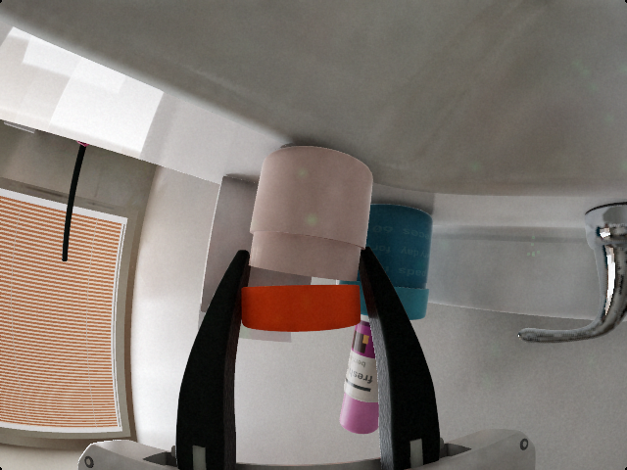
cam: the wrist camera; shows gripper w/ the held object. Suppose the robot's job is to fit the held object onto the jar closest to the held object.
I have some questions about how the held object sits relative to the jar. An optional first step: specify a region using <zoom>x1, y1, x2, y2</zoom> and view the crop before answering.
<zoom>180, 220, 360, 400</zoom>
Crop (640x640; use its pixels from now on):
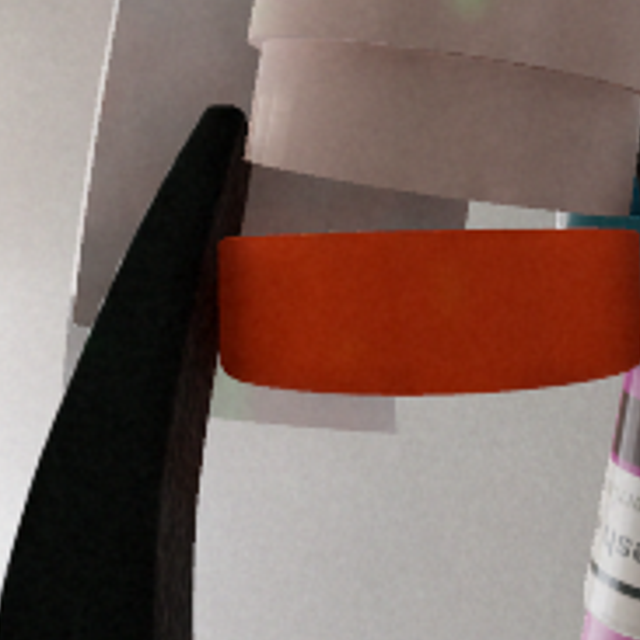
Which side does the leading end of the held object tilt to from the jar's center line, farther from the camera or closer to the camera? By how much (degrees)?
7 degrees farther
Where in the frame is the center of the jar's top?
x=436, y=188
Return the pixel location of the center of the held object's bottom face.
x=429, y=240
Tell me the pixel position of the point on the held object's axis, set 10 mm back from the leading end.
x=431, y=315
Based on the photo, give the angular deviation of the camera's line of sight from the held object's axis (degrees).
88
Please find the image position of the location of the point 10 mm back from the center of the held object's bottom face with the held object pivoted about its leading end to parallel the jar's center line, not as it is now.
x=418, y=313
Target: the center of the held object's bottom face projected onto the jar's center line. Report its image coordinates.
x=428, y=240
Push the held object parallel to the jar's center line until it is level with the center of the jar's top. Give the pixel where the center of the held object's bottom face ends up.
x=437, y=188
